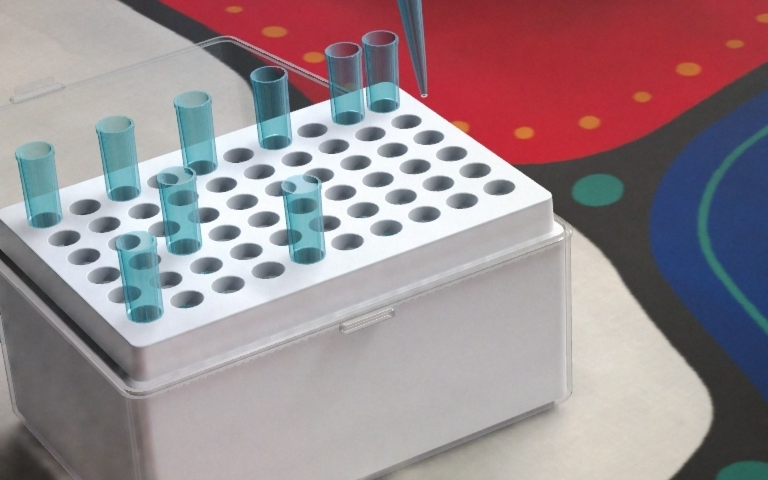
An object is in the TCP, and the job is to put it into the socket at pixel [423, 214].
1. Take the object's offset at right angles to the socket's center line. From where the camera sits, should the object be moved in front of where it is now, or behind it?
in front
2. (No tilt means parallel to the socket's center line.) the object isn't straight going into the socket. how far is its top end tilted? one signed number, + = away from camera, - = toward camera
-3°
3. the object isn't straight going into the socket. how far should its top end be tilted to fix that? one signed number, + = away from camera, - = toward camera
+3°
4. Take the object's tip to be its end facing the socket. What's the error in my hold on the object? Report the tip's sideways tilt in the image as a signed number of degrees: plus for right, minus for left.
5°
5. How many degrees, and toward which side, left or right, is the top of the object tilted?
5 degrees, left
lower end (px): (424, 95)
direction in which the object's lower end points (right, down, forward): [0.14, 0.83, 0.55]
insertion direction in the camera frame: [0.06, 0.86, 0.50]
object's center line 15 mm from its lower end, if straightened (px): (420, 37)
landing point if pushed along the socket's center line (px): (431, 206)
